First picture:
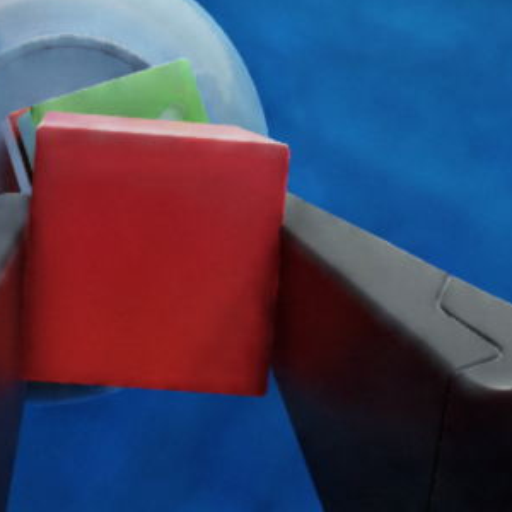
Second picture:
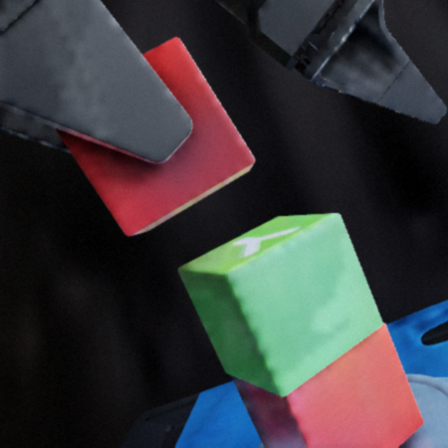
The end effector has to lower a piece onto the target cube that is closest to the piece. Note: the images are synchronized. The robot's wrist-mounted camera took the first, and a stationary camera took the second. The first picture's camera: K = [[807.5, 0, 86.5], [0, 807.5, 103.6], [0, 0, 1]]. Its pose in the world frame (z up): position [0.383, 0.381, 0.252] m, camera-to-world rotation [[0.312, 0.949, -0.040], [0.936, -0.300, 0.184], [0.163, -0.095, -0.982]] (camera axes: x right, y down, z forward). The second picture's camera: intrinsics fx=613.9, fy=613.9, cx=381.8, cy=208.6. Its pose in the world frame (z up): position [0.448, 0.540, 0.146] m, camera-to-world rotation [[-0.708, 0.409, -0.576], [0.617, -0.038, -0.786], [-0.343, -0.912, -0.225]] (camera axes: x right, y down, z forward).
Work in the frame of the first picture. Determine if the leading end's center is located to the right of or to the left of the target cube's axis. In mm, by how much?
3.7 mm left

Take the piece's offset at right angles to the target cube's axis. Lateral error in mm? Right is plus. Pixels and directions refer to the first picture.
-3.7 mm

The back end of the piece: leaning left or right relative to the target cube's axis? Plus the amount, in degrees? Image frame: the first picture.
8° left

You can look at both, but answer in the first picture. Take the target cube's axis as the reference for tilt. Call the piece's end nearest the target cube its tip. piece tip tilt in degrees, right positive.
8

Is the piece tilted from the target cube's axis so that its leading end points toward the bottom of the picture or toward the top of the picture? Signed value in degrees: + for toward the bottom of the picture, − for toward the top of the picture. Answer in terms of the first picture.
-8

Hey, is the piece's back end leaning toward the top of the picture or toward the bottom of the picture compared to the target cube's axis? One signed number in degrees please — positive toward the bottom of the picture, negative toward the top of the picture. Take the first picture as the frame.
+8

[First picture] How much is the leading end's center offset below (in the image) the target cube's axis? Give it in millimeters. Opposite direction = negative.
+8.2

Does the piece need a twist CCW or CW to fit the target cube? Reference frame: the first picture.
It needs a 22° twist CCW.

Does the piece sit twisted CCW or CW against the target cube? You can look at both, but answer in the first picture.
It sits twisted 22° CW.

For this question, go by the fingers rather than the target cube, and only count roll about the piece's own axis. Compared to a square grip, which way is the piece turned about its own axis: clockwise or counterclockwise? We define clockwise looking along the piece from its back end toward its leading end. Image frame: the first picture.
clockwise
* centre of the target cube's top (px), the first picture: (138, 164)
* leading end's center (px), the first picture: (134, 216)
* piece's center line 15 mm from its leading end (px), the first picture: (142, 237)
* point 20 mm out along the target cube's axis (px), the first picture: (169, 161)
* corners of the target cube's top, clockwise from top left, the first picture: (28, 106), (189, 55), (244, 219), (84, 277)
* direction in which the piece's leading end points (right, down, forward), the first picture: [-0.02, -0.05, 1.00]
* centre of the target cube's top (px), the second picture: (256, 240)
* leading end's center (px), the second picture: (197, 199)
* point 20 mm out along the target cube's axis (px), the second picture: (221, 159)
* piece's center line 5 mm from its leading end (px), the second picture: (184, 180)
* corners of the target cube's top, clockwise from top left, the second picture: (175, 268), (277, 215), (341, 211), (227, 274)
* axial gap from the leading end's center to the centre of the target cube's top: 13.4 mm
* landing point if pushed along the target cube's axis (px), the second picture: (220, 253)
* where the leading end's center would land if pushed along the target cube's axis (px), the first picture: (116, 212)

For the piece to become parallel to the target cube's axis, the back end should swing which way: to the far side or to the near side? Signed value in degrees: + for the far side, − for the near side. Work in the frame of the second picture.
-8

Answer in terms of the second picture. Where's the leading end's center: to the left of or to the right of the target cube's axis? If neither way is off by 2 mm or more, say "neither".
left

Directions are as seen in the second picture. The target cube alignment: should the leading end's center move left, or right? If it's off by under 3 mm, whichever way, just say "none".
right
